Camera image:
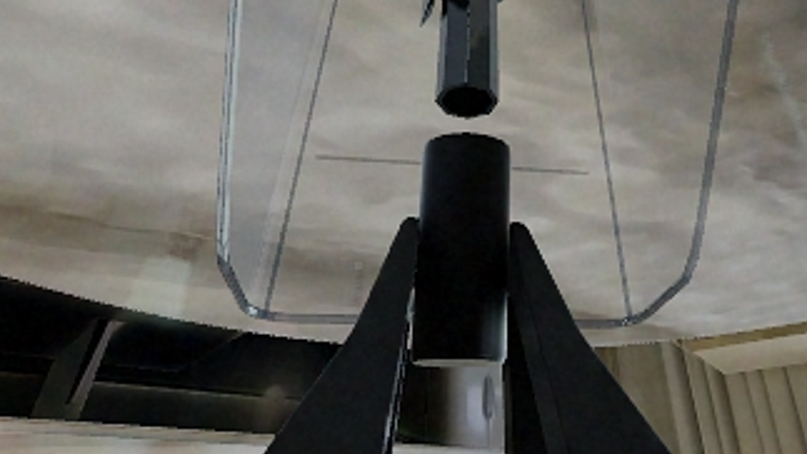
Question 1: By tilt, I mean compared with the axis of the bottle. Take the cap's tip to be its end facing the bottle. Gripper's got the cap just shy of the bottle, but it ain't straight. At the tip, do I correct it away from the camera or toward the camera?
Away
